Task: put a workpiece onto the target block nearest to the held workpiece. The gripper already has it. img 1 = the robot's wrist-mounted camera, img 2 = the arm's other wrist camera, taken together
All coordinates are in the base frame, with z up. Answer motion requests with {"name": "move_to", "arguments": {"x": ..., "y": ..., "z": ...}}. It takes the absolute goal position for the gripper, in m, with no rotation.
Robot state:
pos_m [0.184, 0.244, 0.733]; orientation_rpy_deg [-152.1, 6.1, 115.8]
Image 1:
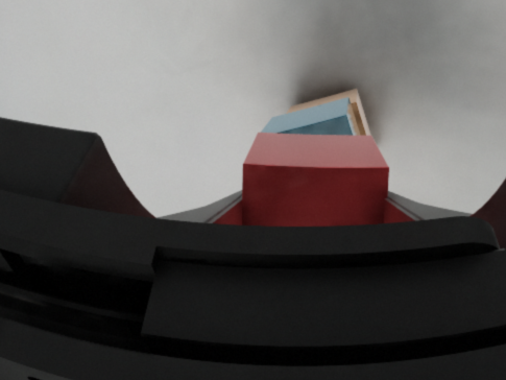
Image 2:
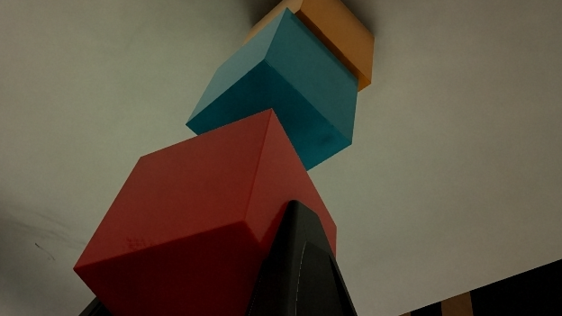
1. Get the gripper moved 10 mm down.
{"name": "move_to", "arguments": {"x": 0.184, "y": 0.244, "z": 0.723}}
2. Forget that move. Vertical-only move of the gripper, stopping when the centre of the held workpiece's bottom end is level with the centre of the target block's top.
{"name": "move_to", "arguments": {"x": 0.184, "y": 0.244, "z": 0.699}}
